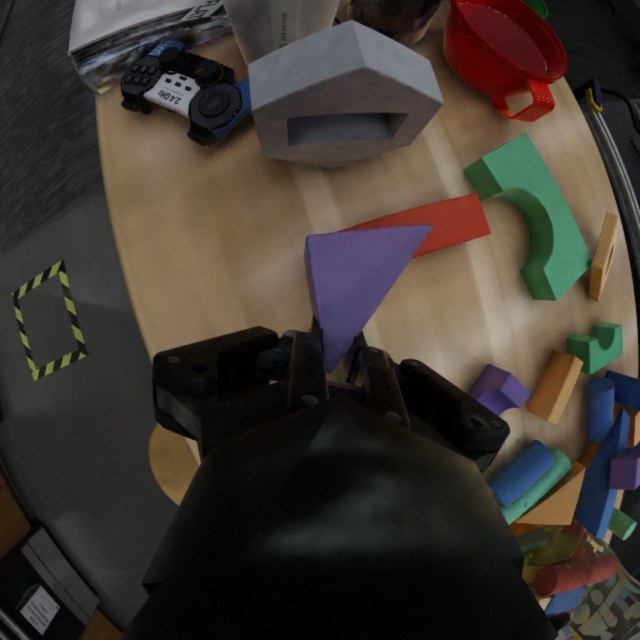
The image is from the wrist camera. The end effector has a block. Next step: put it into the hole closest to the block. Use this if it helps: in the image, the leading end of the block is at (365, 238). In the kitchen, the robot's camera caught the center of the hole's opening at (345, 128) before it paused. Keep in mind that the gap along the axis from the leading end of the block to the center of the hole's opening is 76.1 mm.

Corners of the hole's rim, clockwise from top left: (286, 118), (409, 112), (392, 138), (288, 146)
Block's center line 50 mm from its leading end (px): (380, 319)
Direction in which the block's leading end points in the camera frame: [-0.16, -0.99, 0.06]
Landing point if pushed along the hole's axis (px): (345, 128)
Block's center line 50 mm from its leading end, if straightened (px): (376, 319)
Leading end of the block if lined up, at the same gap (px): (365, 238)
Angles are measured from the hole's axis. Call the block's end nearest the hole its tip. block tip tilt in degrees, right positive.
-2.6
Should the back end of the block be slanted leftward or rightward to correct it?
It should be slanted leftward.
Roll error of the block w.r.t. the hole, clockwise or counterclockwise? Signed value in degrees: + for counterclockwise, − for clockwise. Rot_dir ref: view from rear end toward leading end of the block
-2.1
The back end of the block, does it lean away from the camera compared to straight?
No
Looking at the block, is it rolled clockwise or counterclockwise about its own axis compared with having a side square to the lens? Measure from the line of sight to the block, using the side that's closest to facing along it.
Clockwise
